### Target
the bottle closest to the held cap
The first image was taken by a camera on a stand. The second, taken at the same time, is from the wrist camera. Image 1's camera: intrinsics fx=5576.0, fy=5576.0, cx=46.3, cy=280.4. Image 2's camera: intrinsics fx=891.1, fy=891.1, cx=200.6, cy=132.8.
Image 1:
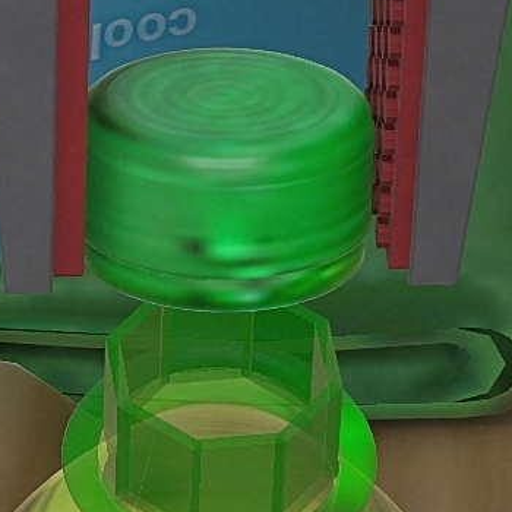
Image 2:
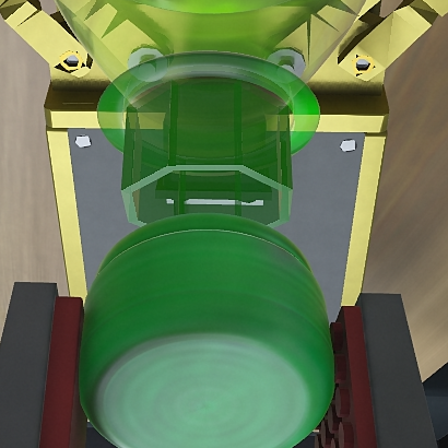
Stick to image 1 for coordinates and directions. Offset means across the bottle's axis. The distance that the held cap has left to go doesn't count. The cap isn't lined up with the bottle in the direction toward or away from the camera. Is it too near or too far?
Too far
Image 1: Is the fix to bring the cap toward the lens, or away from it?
Toward the lens, 2.2 mm.
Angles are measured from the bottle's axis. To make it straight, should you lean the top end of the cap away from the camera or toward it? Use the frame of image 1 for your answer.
toward
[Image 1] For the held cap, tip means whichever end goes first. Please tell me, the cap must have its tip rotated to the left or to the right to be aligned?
To the left.
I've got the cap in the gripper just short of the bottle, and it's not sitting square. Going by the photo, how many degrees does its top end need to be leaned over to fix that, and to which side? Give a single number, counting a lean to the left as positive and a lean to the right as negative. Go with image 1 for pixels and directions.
-2°
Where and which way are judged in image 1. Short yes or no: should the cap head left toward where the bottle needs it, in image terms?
No
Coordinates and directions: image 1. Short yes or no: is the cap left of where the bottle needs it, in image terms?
Yes
